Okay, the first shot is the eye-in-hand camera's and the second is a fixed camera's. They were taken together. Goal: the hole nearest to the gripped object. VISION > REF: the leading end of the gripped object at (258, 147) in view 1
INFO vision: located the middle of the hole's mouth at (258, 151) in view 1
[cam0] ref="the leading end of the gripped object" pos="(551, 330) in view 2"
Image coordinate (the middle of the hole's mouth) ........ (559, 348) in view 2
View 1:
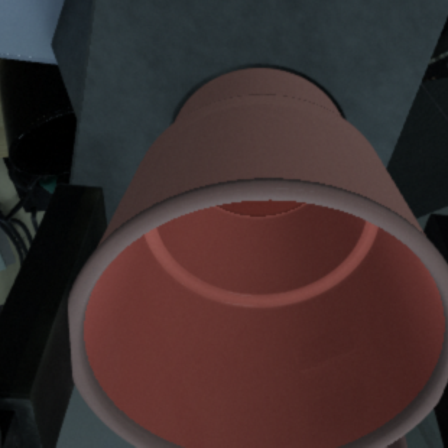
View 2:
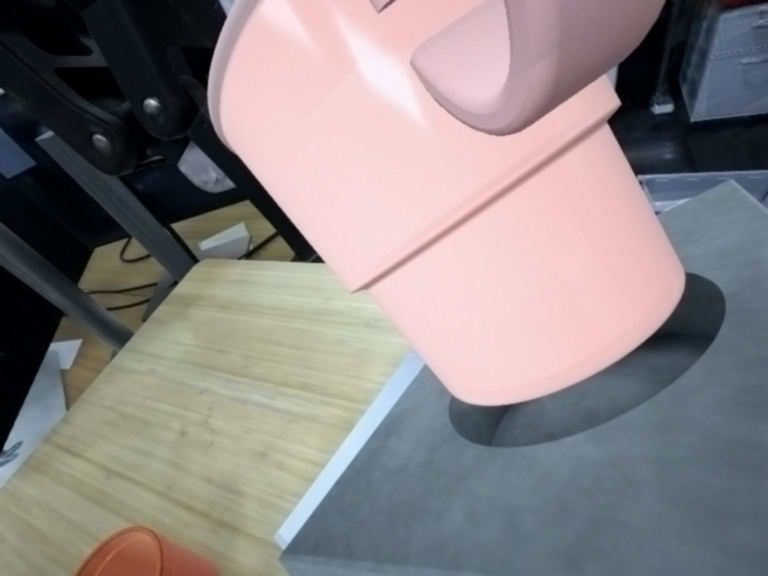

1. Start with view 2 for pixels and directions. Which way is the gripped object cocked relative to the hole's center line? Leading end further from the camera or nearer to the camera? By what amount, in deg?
0°
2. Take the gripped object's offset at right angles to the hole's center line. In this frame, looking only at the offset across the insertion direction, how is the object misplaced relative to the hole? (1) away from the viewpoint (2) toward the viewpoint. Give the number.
1
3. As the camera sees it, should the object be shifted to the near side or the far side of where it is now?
the near side
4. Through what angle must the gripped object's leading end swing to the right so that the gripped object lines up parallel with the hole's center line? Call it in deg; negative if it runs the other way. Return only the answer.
1
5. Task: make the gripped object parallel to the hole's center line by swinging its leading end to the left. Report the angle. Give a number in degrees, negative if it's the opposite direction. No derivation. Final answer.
-1
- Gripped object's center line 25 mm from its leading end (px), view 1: (260, 201)
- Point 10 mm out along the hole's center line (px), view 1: (258, 170)
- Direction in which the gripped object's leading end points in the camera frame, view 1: [-0.02, -0.41, 0.91]
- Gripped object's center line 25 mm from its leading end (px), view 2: (480, 227)
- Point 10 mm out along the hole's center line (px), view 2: (530, 306)
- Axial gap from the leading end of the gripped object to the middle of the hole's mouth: 2.8 mm
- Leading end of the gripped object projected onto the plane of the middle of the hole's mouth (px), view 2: (559, 342)
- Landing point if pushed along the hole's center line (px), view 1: (258, 142)
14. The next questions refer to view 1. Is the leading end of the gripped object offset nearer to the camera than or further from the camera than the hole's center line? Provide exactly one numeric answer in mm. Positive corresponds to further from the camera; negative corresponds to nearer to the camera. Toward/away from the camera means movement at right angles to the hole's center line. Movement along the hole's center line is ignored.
-2.7
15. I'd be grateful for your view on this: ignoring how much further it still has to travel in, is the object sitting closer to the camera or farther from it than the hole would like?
closer
